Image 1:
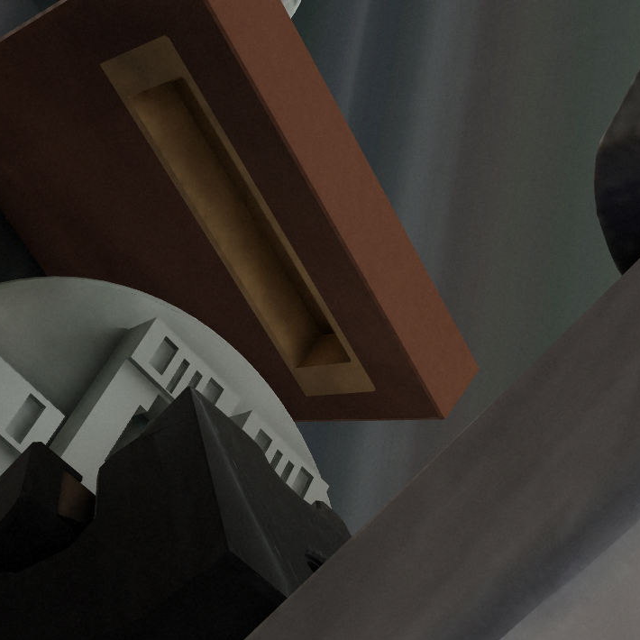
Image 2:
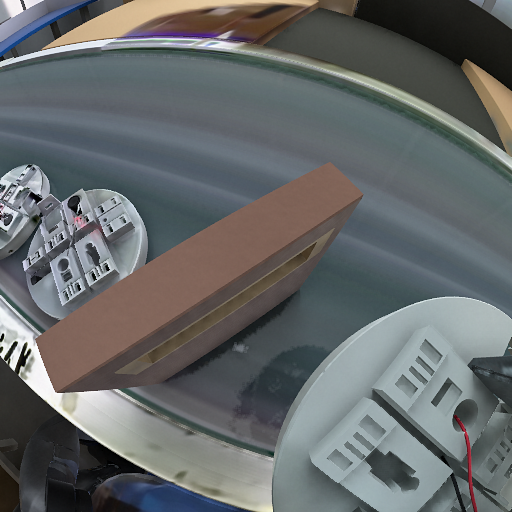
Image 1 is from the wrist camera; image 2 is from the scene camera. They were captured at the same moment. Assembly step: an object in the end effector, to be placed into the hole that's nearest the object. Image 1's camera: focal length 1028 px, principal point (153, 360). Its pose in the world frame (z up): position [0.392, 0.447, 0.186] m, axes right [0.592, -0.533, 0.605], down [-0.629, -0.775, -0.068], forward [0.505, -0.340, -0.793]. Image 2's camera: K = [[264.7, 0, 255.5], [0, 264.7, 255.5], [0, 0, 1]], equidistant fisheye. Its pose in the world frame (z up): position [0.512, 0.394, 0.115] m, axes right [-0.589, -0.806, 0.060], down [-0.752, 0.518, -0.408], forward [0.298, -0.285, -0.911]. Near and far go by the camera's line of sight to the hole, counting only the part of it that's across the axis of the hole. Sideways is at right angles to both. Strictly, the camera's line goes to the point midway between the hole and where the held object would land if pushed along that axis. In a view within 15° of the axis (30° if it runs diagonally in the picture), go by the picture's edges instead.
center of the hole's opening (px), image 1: (243, 233)
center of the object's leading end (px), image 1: (225, 365)
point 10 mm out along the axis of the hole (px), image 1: (216, 261)
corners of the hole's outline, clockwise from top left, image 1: (127, 97), (181, 73), (353, 363), (295, 368)
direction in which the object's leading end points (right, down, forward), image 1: [0.46, -0.72, 0.52]
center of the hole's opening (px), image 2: (233, 305)
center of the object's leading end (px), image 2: (327, 359)
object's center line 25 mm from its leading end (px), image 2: (385, 412)
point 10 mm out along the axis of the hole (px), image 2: (250, 329)
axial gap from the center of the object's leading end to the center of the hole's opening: 31.8 mm
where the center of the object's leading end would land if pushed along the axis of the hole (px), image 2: (261, 275)
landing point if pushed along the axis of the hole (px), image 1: (311, 267)
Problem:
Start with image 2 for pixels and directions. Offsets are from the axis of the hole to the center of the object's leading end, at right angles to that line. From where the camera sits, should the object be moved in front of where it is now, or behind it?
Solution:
behind
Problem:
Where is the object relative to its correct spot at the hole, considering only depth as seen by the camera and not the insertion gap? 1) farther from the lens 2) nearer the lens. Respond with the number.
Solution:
2
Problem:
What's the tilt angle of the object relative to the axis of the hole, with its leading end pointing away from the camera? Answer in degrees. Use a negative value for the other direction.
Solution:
4
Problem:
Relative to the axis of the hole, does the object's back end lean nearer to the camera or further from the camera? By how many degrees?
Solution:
nearer, 4 degrees
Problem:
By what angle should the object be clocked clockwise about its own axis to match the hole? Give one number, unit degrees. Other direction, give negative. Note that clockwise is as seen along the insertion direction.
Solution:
8
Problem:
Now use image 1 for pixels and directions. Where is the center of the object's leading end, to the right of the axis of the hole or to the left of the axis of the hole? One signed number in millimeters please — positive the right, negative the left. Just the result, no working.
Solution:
15.1
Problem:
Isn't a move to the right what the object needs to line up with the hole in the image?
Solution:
No
